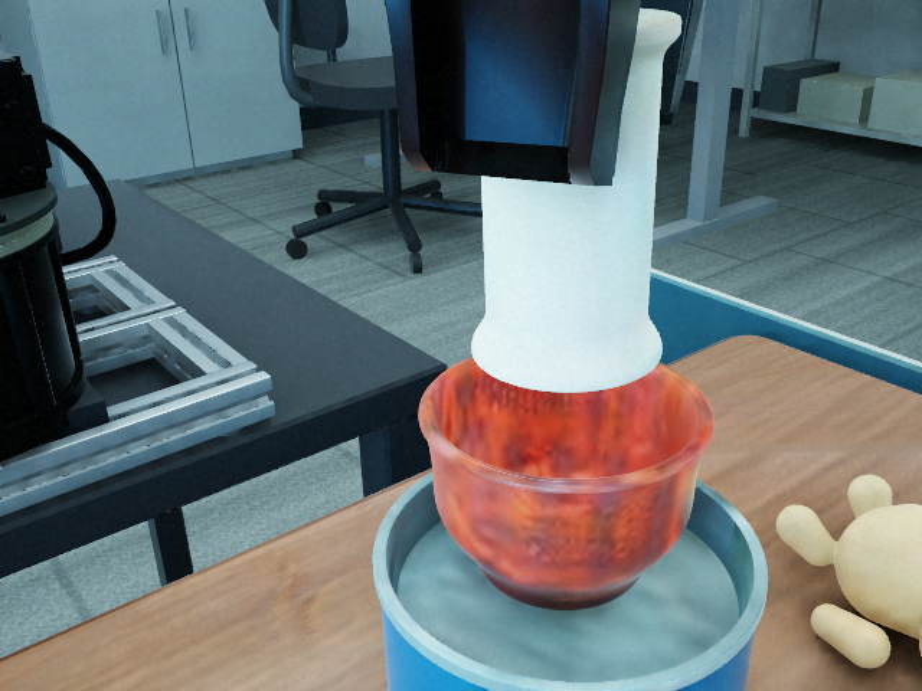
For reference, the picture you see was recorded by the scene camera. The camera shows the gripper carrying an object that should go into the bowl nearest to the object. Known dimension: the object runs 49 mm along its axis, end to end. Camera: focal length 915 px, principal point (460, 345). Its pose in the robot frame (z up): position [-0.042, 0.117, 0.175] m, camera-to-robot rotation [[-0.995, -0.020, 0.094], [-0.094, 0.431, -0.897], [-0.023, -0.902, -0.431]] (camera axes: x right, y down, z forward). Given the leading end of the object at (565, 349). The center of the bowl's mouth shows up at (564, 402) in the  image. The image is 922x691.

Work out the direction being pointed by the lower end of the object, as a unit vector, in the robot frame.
[-0.02, 0.01, -1.00]
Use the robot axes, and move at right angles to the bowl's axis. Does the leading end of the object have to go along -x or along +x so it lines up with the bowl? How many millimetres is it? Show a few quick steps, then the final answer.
Move right ≈ 0.0 mm, along [-1.00, 0.02, 0.00]
Move to the far side ≈ 0.8 mm, along [-0.02, -1.00, 0.00]
x: 0.0 × -1.0 + 0.8 × -0.02 = 0.0 mm
Answer: 0.0 mm
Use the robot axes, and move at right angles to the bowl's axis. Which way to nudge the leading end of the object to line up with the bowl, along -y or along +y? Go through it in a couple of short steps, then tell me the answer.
Move right ≈ 0.0 mm, along [-1.00, 0.02, 0.00]
Move to the far side ≈ 0.8 mm, along [-0.02, -1.00, 0.00]
y: 0.0 × 0.02 + 0.8 × -1.0 = -0.8 mm
Answer: -y
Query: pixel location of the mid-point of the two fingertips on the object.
(568, 149)
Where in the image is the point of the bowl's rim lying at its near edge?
(562, 476)
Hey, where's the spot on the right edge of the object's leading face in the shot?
(661, 350)
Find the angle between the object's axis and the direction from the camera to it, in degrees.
65
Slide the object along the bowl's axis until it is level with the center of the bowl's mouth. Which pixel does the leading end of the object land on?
(564, 405)
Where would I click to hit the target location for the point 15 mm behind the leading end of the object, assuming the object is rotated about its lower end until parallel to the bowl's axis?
(568, 258)
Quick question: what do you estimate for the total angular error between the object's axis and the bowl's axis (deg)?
1
